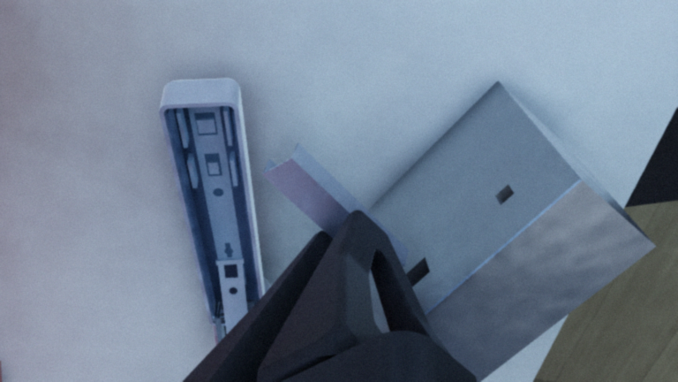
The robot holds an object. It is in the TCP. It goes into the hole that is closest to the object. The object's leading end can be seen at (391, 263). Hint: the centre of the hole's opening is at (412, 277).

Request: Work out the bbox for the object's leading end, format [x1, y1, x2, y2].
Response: [374, 250, 408, 276]

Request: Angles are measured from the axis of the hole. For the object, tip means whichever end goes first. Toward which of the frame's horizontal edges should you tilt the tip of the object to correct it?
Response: Toward the top edge

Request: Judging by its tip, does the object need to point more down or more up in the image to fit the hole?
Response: up

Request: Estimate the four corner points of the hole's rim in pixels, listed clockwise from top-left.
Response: (395, 283), (424, 257), (429, 271), (399, 298)

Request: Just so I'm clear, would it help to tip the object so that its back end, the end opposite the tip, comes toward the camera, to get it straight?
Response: No

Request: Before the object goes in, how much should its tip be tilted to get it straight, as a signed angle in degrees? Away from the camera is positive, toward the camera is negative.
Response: -2°

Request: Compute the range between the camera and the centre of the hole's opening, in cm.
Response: 19.9 cm

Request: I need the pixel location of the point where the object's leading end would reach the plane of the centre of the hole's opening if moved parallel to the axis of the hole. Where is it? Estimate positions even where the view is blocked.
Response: (412, 277)

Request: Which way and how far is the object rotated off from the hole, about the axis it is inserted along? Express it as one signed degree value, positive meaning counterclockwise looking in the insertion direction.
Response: -24°

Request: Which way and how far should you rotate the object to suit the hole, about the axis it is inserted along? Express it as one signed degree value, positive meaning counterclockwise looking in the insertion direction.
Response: +24°

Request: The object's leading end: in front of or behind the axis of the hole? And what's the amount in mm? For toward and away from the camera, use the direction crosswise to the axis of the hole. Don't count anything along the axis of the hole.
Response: behind, 0.1 mm

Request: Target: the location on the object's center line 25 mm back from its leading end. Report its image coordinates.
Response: (340, 215)

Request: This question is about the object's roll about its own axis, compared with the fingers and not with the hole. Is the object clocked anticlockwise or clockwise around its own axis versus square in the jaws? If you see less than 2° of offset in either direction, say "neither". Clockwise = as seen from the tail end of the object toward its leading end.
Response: clockwise

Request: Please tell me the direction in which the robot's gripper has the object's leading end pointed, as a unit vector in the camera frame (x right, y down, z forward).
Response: [0.65, 0.63, 0.42]
